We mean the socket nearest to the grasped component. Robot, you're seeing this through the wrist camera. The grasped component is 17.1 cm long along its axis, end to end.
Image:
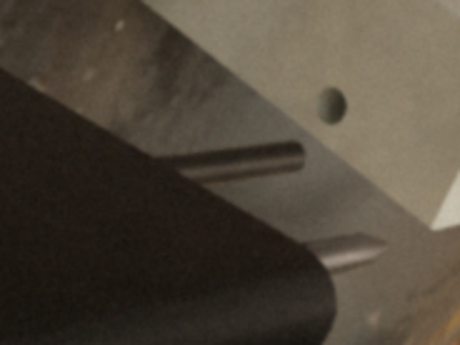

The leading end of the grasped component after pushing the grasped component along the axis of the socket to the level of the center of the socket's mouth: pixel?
(346, 149)
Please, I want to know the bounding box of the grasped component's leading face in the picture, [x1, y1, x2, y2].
[282, 140, 308, 172]
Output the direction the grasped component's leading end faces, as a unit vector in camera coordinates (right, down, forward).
[0.62, 0.12, 0.78]
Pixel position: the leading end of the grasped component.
(295, 156)
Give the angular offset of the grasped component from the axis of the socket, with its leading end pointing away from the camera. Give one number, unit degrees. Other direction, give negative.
0
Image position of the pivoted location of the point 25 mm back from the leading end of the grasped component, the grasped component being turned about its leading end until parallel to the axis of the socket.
(193, 170)
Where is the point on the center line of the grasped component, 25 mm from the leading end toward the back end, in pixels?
(192, 166)
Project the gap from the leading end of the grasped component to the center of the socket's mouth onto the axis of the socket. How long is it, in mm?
14.5 mm
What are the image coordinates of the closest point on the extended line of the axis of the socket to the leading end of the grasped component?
(280, 110)
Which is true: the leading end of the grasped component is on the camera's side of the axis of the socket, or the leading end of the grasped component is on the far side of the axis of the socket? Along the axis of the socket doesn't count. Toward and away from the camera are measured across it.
Camera's side
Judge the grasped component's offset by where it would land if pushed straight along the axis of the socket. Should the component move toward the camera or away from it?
away
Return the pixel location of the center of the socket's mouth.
(331, 106)
